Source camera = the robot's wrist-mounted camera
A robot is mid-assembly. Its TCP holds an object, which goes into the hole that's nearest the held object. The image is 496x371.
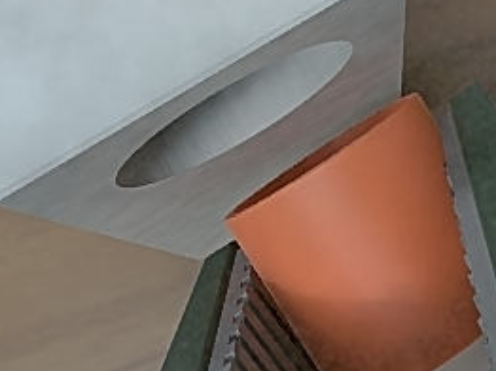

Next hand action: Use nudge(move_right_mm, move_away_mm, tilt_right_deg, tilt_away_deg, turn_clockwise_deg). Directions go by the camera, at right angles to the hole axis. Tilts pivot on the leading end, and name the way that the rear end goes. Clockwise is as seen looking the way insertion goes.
nudge(-5.7, -18.1, -2, -12, 0)
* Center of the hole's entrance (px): [238, 115]
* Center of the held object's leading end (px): [321, 154]
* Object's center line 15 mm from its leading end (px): [389, 261]
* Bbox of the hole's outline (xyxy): [115, 41, 353, 187]
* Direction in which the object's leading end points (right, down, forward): [-0.54, -0.84, 0.05]
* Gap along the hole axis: 5 mm
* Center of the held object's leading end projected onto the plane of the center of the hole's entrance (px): [298, 115]
